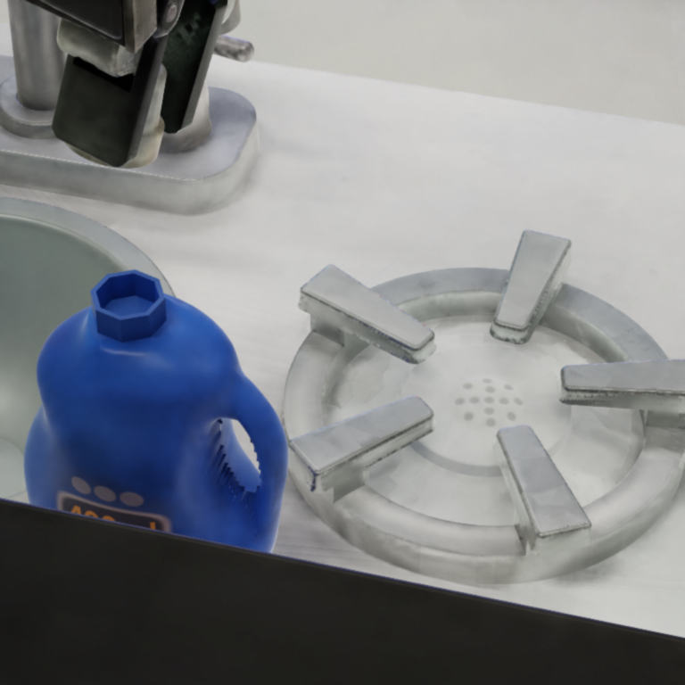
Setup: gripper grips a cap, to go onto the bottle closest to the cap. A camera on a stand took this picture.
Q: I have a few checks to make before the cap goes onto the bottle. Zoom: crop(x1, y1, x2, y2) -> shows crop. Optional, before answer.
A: crop(0, 30, 340, 370)
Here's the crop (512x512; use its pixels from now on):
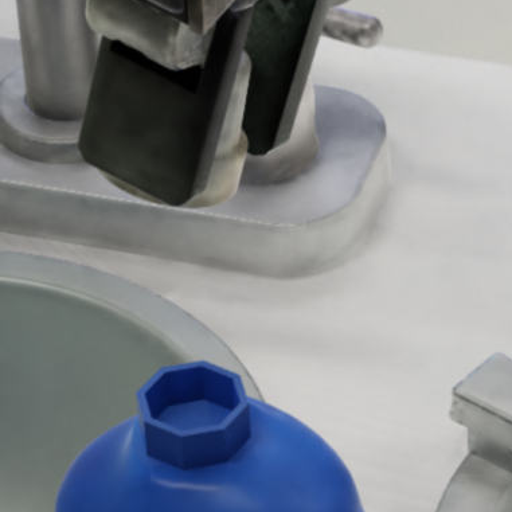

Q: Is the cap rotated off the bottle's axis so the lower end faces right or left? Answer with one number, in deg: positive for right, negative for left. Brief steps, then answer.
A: Lower end at [164, 172]
10 mm back along its center line: [178, 120]
If it were straight, that would be at [160, 124]
The difference has a component of 18.2 px right
At about 6.05 px/mm, that's 18.2 / 6.05 = 3.0 mm
Its rear end leans asin(3.0 / 10) = 17° that way, so its lower end points left
So: -17

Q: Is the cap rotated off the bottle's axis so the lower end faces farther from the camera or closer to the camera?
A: closer

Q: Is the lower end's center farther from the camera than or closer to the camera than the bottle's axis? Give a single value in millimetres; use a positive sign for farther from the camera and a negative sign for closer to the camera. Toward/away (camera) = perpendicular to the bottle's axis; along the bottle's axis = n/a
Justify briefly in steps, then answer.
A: Lower end at [164, 172], bottle at [192, 397]
Gap along the axis ≈ 39.6 mm
Pushed straight on, it lands at [180, 349]
Its miss has a component of 49.1 px farther from the camera
Scale that way ≈ 3.77 px/mm
Offset = 49.1 / 3.77 = 13.0 mm
So: 13.0

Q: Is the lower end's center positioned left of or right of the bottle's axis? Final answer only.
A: left

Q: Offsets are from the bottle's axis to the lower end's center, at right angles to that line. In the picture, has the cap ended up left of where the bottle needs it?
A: Yes

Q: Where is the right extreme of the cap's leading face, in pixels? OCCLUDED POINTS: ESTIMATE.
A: [236, 186]

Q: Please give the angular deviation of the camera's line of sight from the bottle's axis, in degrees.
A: 48°

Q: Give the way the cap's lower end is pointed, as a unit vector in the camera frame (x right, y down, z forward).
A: [-0.28, 0.82, 0.50]

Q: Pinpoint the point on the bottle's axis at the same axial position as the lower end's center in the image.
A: [176, 220]
